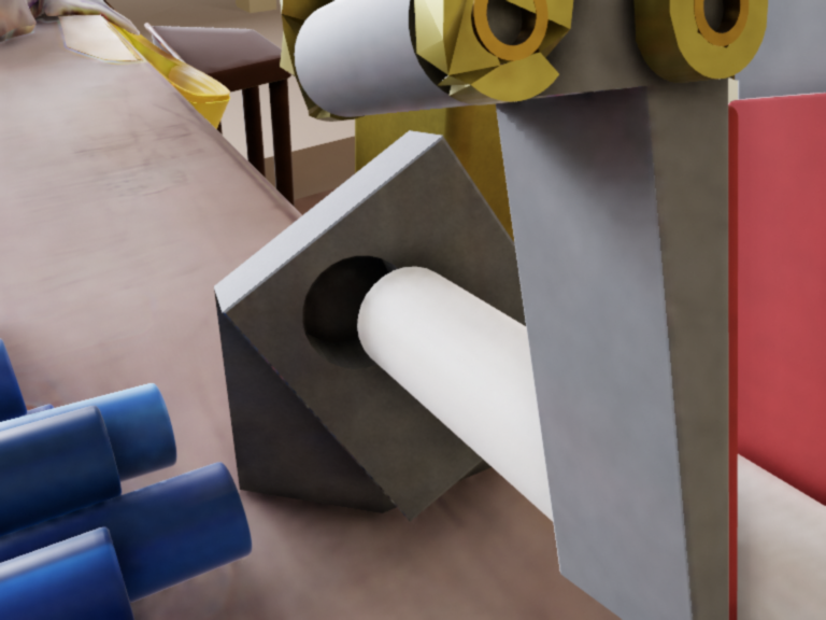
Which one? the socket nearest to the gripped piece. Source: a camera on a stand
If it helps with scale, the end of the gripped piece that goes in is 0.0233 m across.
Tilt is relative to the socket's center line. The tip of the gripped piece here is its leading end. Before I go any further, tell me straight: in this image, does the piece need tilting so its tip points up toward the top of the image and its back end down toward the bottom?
No
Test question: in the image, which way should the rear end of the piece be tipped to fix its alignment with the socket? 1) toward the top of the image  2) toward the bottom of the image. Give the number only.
1
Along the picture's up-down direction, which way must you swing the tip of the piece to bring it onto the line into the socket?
Downward
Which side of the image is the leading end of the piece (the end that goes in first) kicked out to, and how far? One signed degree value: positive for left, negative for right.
10°
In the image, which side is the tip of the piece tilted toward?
Left
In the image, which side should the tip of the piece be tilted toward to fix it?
Right
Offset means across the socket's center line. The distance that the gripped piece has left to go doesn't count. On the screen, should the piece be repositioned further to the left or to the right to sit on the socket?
It should be repositioned further to the left.
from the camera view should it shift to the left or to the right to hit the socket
to the left
